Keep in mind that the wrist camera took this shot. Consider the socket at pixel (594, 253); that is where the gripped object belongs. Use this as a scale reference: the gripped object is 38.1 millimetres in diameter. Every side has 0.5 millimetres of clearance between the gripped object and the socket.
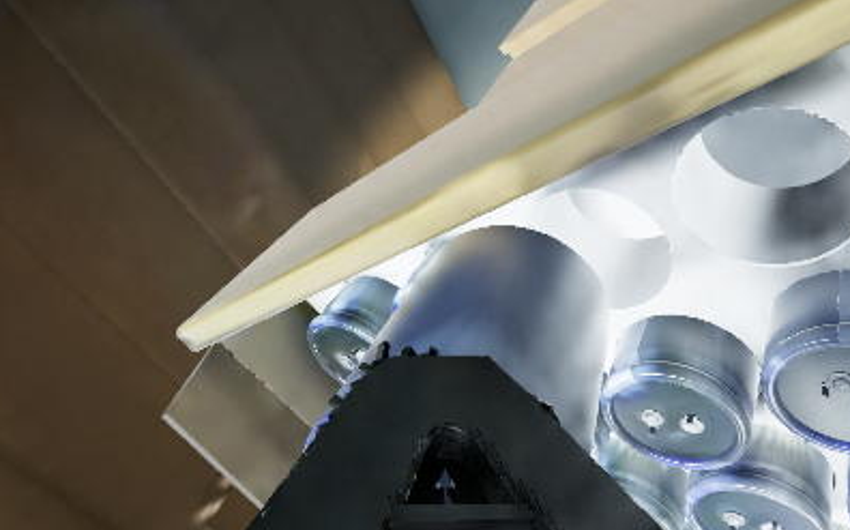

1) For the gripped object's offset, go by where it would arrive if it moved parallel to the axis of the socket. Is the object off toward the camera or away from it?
toward

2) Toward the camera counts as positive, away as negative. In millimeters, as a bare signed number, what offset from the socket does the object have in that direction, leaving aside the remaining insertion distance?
14.8

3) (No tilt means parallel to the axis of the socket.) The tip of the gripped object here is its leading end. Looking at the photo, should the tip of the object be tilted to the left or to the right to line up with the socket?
To the right.

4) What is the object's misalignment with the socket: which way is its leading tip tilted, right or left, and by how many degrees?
Left, 5 degrees

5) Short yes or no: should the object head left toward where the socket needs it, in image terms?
No

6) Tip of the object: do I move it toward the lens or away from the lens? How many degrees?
Toward the lens, 14°

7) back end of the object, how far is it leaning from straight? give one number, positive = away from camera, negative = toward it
-14°

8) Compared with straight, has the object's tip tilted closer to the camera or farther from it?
Farther from the camera.
